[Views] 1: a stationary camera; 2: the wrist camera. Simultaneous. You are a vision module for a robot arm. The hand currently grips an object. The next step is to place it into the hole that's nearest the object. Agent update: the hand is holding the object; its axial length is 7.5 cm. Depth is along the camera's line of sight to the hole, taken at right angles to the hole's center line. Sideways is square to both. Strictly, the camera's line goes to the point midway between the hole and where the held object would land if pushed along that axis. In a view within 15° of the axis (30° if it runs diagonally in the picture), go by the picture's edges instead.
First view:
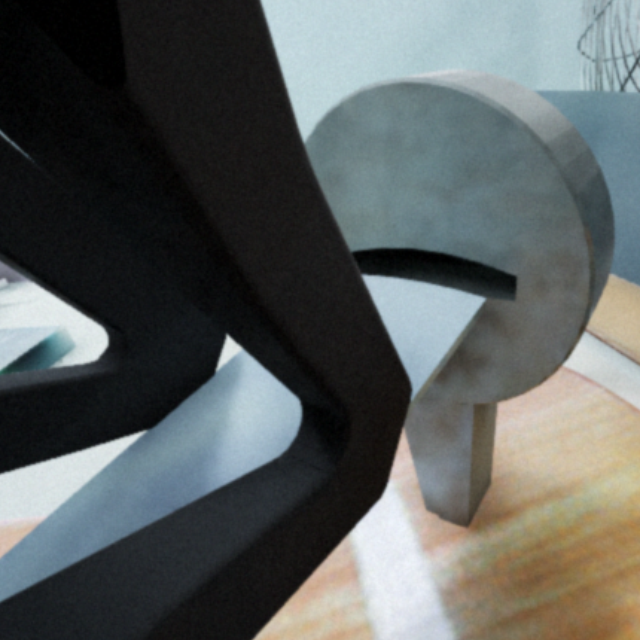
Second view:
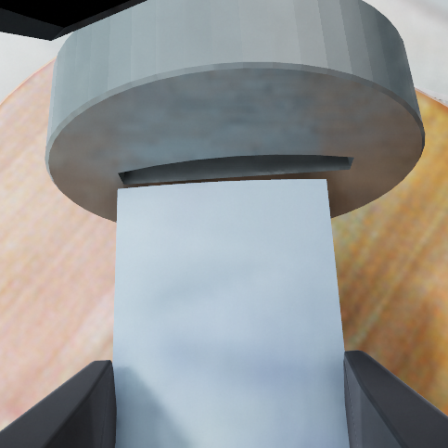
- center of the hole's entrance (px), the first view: x=413, y=268
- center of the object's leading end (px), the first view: x=400, y=286
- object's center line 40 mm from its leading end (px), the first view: x=243, y=449
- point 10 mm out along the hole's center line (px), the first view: x=383, y=291
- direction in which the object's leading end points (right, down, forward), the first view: [0.52, -0.59, 0.61]
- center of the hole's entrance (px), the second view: x=235, y=166
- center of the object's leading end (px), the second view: x=221, y=184
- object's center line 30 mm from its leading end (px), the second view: x=229, y=388
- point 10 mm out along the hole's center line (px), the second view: x=240, y=226
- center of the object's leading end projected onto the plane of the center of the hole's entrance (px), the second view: x=221, y=176
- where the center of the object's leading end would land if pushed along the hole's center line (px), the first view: x=404, y=282
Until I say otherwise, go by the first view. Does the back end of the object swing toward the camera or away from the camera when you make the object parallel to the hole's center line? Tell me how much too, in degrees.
toward, 6 degrees
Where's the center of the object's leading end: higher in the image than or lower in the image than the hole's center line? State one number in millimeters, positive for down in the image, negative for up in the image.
1
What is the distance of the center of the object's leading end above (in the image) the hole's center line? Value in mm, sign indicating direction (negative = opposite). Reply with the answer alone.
-1
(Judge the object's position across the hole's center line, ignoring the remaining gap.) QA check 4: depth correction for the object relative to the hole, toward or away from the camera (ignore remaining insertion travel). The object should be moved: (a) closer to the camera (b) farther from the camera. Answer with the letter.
a
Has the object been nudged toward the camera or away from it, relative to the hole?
Away from it
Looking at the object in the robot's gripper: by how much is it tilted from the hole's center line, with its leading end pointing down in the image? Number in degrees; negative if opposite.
-6
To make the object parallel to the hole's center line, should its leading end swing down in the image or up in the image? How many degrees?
down, 6 degrees
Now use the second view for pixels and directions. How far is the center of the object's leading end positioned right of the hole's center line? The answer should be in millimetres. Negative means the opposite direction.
-2
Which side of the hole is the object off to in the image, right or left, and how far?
Left, 2 mm
